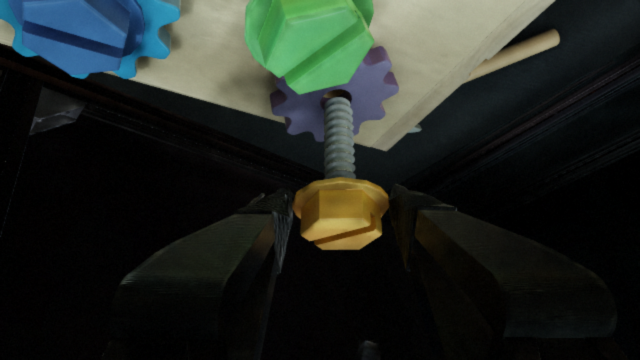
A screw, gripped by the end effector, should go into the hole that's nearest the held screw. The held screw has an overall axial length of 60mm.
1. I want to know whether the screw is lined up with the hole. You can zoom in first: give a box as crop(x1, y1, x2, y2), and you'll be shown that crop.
crop(270, 60, 400, 190)
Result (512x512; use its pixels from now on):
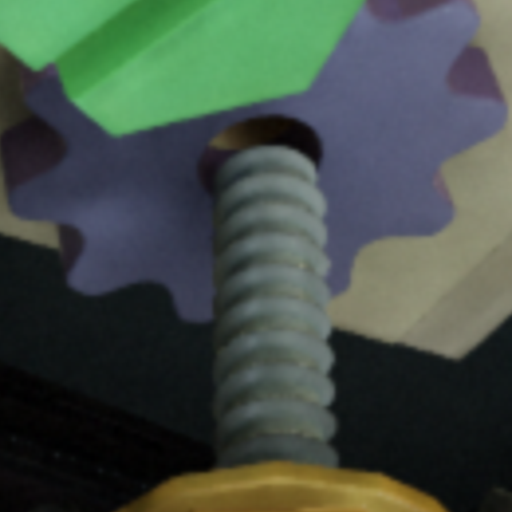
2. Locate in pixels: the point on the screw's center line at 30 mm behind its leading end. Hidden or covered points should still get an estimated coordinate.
(270, 408)
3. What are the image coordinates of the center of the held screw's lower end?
(265, 177)
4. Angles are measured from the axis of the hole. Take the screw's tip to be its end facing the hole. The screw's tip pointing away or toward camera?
away
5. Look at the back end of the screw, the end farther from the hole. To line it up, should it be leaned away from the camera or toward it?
Away
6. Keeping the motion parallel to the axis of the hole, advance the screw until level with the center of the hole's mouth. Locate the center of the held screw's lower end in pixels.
(261, 165)
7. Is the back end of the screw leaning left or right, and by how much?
Left, 10.4°
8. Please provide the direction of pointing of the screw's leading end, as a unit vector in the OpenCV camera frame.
[0.01, -0.84, 0.55]
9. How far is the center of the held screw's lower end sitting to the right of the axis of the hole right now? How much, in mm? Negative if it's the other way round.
0
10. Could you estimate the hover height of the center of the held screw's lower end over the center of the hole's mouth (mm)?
2 mm
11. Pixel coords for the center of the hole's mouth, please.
(260, 163)
